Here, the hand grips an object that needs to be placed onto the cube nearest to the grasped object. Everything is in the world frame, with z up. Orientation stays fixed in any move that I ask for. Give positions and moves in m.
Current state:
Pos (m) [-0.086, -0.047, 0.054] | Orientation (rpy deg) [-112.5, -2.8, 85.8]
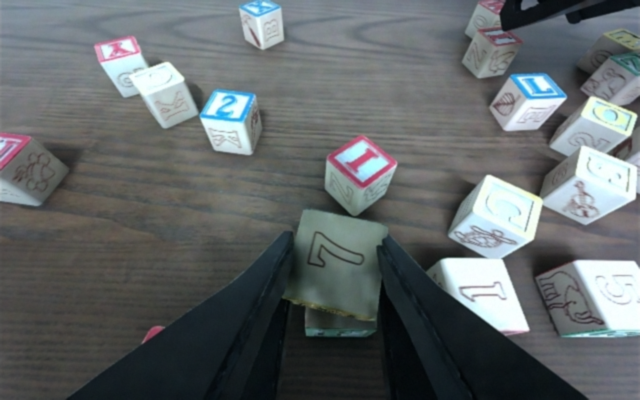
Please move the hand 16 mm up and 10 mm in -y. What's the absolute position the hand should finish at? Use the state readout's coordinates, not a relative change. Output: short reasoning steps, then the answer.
Now at [-0.086, -0.047, 0.054]
Move by [0.000, -0.010, 0.016]
x: -0.086 + 0.000 = -0.086
y: -0.047 - 0.010 = -0.057
z: 0.054 + 0.016 = 0.070
Answer: [-0.086, -0.057, 0.070]
